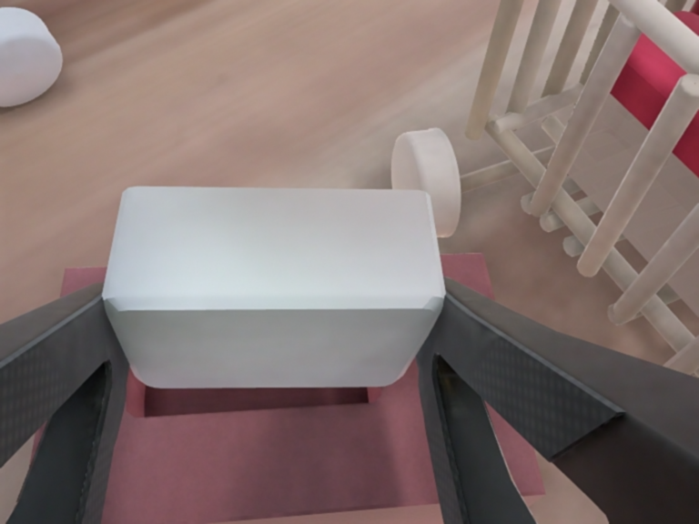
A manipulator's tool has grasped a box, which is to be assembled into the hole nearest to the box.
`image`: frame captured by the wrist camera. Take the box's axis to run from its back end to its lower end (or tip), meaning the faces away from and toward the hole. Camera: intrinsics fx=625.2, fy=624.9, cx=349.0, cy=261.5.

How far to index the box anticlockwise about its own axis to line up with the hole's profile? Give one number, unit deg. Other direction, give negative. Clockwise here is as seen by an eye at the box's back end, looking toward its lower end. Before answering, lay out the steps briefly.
Across its lower end, its midline runs from [155, 338] to [393, 336]
Matched to the hole, that would run from [154, 343] to [393, 331]
So it's rolled about 3° clockwise
Answer: 3
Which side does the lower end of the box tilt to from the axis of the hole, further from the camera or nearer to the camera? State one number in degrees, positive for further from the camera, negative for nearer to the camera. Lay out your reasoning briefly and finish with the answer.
If it were straight, the box would be seen about 27° from end-on
It's seen about 28° from end-on
Its back end leans 28 - 27 = 1° further from the camera, so its lower end points nearer to the camera
Answer: -1
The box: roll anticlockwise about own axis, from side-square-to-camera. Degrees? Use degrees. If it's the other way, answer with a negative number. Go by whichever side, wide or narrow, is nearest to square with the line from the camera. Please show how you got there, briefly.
Across its lower end, its midline runs from [155, 338] to [393, 336]
Square to the camera, that would run from [154, 343] to [393, 331]
So it's rolled about 3° clockwise
Answer: -3
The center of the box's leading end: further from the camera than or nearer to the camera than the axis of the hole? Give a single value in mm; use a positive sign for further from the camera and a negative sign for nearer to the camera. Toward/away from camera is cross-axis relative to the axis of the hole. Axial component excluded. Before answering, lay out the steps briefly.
Lower end at [276, 337], hole at [254, 356]
Gap along the axis ≈ 12.8 mm
Pushed straight in, it lands at [277, 364]
Its miss has a component of 10.1 px nearer to the camera
Scale that way ≈ 4.29 px/mm
Offset = 10.1 / 4.29 = 2.4 mm
Answer: -2.4
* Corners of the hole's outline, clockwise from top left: [132, 313], [369, 303], [382, 401], [121, 418]
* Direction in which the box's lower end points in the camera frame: [-0.08, 0.56, 0.82]
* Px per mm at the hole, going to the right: 4.7
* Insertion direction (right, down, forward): [-0.08, 0.55, 0.83]
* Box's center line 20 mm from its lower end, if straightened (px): [274, 283]
